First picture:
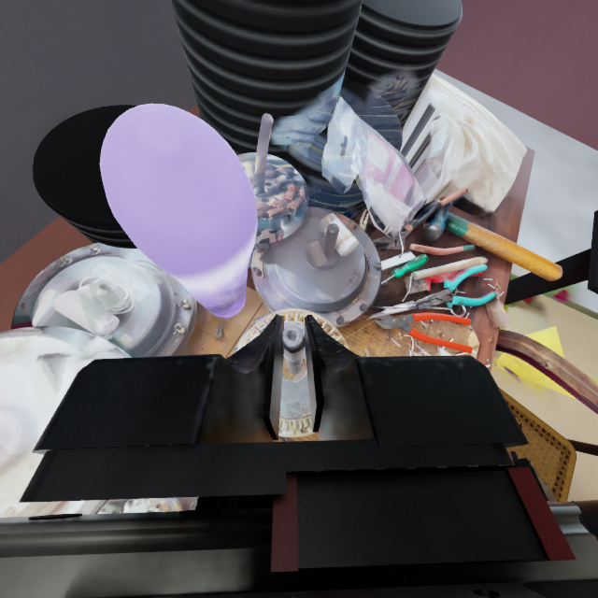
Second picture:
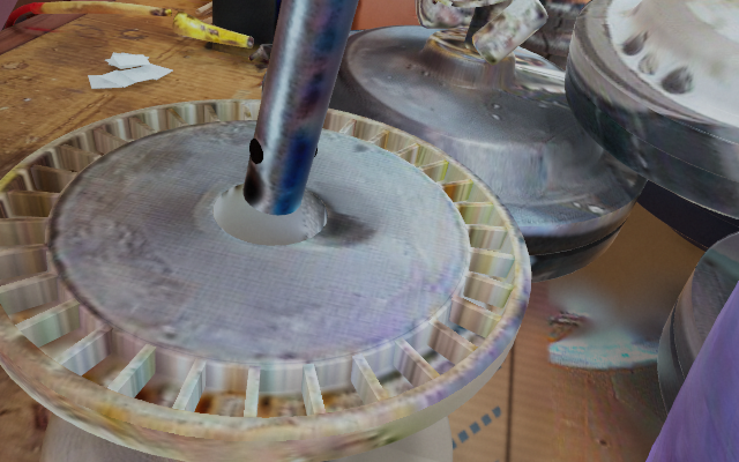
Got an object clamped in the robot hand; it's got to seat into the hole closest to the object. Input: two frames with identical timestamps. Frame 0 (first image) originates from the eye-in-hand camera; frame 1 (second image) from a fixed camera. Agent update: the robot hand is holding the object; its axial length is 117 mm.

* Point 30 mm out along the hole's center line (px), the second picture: (277, 95)
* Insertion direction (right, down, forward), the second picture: [-0.14, 0.80, 0.58]

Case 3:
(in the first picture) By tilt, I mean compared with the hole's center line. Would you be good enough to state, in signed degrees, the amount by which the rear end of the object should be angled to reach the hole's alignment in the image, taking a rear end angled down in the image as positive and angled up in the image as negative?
+6°

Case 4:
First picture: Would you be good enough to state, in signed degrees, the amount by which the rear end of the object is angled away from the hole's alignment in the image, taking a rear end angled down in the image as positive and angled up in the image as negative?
-6°
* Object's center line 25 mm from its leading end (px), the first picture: (294, 362)
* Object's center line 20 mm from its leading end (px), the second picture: (289, 125)
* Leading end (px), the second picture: (272, 197)

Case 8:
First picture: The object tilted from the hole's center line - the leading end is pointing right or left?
Right

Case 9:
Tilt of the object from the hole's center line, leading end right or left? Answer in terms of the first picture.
Right
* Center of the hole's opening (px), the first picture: (294, 367)
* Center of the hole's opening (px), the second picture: (271, 211)
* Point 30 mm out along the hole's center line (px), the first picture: (298, 366)
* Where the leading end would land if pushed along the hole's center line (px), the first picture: (294, 367)

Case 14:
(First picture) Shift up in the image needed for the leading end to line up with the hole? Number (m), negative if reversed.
0.000
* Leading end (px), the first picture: (294, 367)
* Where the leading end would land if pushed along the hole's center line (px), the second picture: (271, 211)

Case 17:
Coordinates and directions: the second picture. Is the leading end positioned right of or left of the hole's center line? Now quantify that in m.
0.000 m
